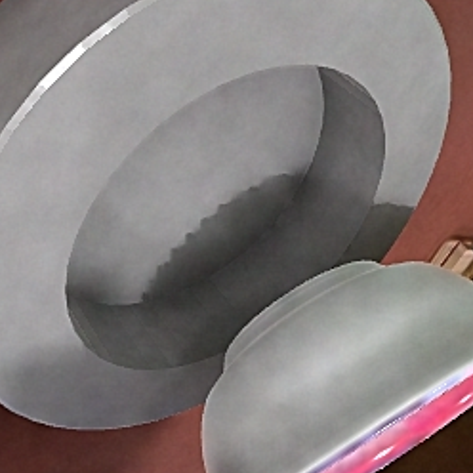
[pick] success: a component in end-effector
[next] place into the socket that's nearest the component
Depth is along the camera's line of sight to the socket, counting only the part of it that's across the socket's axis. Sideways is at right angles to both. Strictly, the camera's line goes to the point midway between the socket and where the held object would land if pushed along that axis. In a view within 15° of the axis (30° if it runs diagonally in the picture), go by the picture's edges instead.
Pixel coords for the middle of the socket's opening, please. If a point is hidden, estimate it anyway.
(242, 235)

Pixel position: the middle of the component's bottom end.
(304, 318)

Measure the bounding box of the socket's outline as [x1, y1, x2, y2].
[65, 65, 384, 369]

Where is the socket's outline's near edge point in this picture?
(151, 131)

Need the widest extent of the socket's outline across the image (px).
379

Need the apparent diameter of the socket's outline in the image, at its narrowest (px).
224

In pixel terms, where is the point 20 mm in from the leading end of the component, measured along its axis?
(352, 391)

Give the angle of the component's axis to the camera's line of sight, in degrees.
73

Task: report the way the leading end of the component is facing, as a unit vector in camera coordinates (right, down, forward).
[-0.50, -0.75, 0.42]

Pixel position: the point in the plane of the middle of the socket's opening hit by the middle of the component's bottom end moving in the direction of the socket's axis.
(285, 297)

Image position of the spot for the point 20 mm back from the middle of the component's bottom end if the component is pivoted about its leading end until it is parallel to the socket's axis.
(360, 380)

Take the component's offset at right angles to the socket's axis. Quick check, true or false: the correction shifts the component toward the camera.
True

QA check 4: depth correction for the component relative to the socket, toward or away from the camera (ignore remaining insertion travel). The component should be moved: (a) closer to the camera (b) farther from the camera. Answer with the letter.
a

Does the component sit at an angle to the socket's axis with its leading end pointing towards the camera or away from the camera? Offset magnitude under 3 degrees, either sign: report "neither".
towards

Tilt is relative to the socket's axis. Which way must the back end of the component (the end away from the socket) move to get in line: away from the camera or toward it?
Toward it

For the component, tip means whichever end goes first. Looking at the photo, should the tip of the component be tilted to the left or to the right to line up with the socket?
To the left.

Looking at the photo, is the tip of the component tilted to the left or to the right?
To the right.
